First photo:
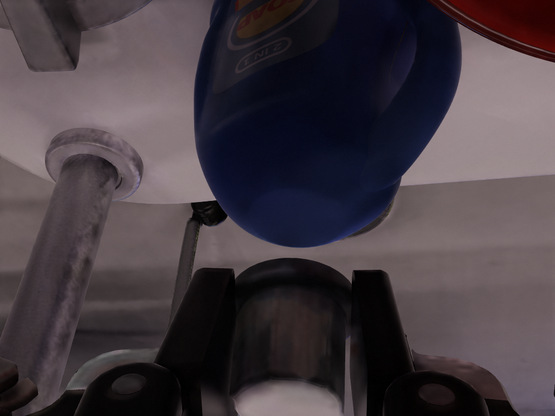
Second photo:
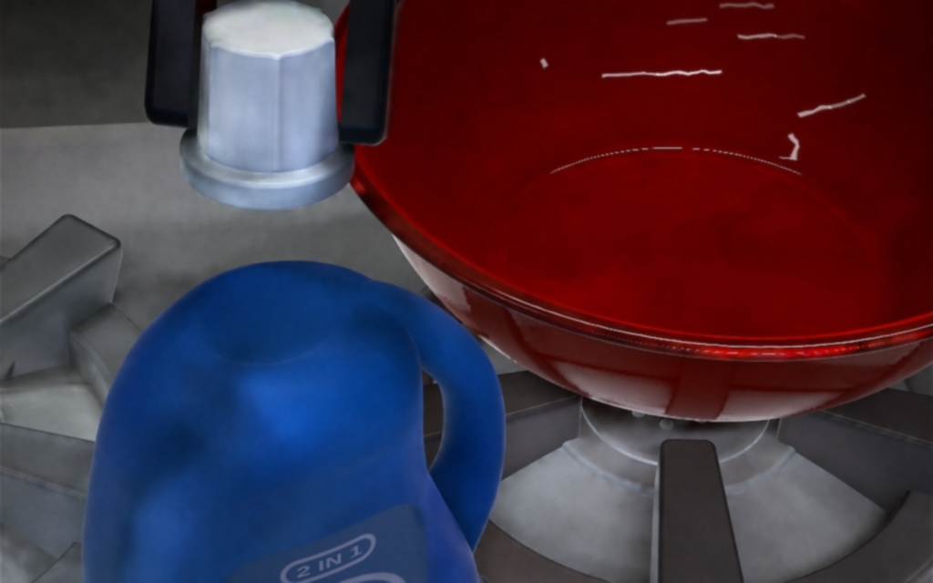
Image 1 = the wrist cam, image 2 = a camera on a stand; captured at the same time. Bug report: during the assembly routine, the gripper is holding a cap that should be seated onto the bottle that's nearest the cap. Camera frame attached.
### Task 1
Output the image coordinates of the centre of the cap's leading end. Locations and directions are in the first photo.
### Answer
[292, 300]
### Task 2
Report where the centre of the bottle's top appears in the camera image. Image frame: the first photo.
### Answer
[297, 219]
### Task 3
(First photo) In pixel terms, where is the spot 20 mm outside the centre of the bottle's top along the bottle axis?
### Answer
[292, 293]
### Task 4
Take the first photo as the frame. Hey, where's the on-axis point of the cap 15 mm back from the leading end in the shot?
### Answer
[289, 364]
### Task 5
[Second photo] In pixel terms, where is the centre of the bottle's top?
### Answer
[266, 312]
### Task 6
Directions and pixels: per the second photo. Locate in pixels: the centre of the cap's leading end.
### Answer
[267, 168]
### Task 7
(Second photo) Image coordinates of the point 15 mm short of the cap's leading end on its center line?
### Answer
[267, 79]
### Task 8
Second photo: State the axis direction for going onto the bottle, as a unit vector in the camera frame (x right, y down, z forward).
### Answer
[-0.02, 0.75, 0.66]
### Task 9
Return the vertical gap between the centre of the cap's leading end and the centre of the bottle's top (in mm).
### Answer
24.7
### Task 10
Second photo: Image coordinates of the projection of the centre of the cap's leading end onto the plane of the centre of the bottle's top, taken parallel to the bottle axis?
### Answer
[273, 290]
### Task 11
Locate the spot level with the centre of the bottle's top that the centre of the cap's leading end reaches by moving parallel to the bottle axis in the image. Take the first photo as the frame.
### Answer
[299, 205]
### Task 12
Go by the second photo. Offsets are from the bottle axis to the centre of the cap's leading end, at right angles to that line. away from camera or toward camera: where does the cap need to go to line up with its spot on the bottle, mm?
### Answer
toward camera, 5.1 mm
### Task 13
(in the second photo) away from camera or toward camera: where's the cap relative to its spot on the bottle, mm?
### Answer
away from camera, 5.1 mm
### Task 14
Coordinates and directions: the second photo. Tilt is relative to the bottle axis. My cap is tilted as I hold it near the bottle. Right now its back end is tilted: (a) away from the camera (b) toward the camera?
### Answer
a
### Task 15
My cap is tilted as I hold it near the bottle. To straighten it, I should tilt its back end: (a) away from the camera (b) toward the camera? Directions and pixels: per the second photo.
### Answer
b
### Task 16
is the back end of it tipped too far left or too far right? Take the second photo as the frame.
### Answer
right
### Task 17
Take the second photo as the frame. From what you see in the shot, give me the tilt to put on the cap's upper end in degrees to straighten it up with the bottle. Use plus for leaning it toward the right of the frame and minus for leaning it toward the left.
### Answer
-3°
